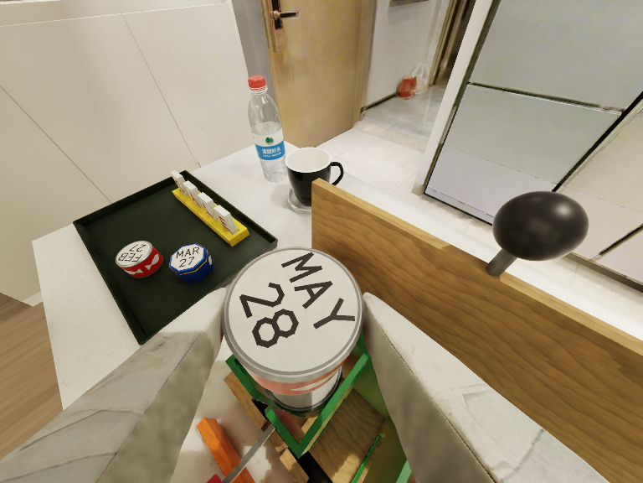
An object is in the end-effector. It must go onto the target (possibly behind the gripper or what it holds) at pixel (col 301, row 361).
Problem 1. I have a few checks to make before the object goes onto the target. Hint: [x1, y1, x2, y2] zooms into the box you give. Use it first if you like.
[190, 220, 420, 450]
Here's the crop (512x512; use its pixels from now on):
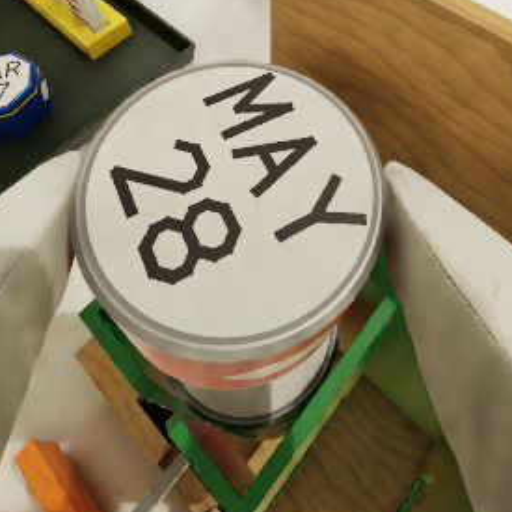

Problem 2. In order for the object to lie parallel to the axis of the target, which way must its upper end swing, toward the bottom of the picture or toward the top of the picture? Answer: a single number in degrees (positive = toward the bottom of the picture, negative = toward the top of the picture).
0

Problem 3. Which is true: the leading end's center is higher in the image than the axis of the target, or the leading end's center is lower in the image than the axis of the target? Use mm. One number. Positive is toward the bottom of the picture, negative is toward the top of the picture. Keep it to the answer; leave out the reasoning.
-3.7

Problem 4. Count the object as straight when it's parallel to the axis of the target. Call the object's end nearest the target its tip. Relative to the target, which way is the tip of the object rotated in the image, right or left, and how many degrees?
Left, 6 degrees

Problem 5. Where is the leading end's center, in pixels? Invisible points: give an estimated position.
(235, 247)

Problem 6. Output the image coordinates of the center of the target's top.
(248, 314)

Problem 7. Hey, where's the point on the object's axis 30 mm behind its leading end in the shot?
(234, 192)

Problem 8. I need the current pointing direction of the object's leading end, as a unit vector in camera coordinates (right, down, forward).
[-0.08, 0.64, 0.76]

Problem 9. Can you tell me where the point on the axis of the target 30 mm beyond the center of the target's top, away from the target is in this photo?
(236, 285)

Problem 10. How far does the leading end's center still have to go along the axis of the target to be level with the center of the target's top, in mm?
Hard to tell when looking along the axis: probably 41 to 59 mm. A side view would settle it.

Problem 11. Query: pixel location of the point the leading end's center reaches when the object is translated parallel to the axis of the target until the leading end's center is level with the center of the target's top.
(253, 301)
